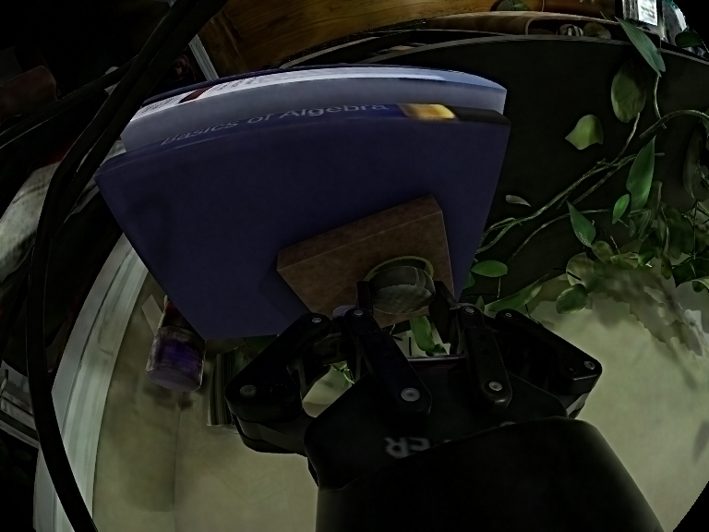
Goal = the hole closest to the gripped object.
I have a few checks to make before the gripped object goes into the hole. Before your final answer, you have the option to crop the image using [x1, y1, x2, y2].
[340, 220, 460, 340]
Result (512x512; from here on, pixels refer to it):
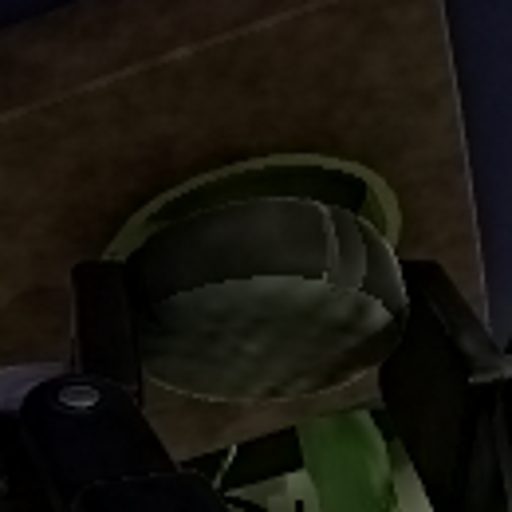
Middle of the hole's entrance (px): (252, 258)
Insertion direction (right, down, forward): [-0.13, -0.70, 0.70]
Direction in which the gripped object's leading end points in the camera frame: [0.00, -0.79, 0.62]
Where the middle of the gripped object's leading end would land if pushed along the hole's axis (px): (246, 240)
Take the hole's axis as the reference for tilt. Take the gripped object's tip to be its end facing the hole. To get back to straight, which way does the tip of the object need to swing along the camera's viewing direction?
Away from the camera
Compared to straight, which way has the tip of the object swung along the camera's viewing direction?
Toward the camera
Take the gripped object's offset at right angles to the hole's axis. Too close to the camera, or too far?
Too close.
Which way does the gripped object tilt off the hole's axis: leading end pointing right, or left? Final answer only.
Right
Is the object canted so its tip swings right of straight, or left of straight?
Right
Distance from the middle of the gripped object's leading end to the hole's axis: 0.44 cm
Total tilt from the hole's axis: 10°
